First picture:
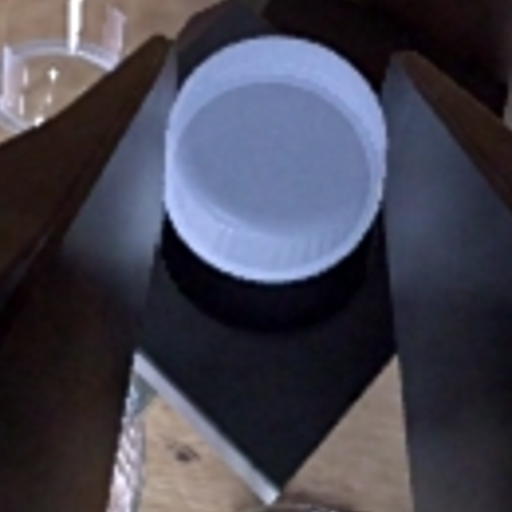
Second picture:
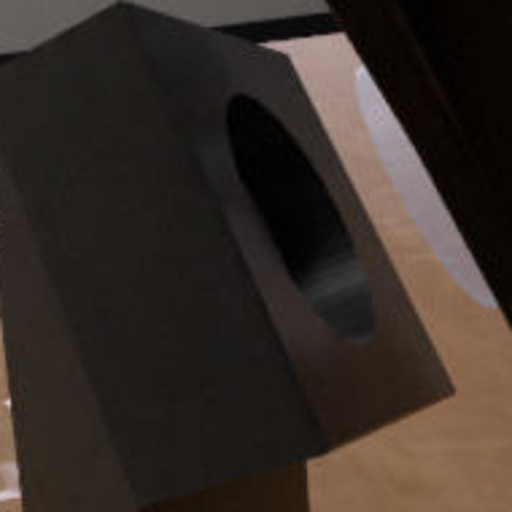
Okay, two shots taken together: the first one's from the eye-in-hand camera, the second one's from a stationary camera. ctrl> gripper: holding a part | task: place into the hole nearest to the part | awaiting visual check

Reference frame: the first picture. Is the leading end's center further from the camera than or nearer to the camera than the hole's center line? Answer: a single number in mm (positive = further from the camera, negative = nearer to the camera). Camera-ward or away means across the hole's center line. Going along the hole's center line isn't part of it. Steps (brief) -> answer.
The first picture: leading end at [271, 172], hole at [268, 223]
The second picture: leading end at [426, 183], hole at [301, 214]
Let g be the gap along the axis, d the offset away from the first picture's camera, and s the offset to the right in the first picture
s ≈ -0.8 mm
In the first picture it looks 6.3 mm out along the axis: 0.31 g + 0.95 d + 0.01 s = 6.3
In the second picture it looks 12.9 mm out along the axis: 0.96 g + 0.12 d - 0.24 s = 12.9
Solving: g = 12.9 mm, d = 2.4 mm
So: 2.4
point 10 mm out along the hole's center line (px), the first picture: [272, 198]
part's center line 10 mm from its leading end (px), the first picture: [276, 142]
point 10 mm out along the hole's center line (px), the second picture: [388, 179]
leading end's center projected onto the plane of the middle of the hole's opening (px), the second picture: [313, 227]
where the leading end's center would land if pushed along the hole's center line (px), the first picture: [265, 205]
